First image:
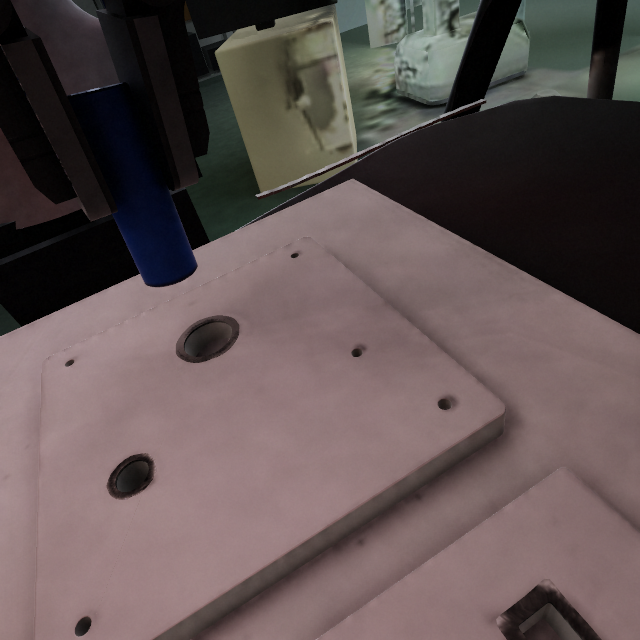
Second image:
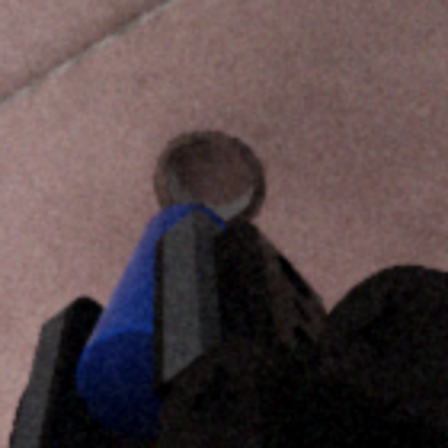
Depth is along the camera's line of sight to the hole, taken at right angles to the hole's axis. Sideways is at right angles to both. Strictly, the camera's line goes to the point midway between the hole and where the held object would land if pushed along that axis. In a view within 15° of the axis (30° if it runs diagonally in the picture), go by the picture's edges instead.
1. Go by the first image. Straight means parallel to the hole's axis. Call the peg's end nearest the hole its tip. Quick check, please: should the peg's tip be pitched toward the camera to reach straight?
No

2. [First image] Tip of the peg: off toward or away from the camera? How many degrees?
Toward, 5°

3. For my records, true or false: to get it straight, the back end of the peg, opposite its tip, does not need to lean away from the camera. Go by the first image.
True

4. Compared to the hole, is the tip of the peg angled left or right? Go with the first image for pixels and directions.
Left.

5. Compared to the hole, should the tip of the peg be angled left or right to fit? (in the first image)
Right.

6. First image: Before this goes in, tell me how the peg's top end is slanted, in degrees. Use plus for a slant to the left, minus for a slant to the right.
-5°
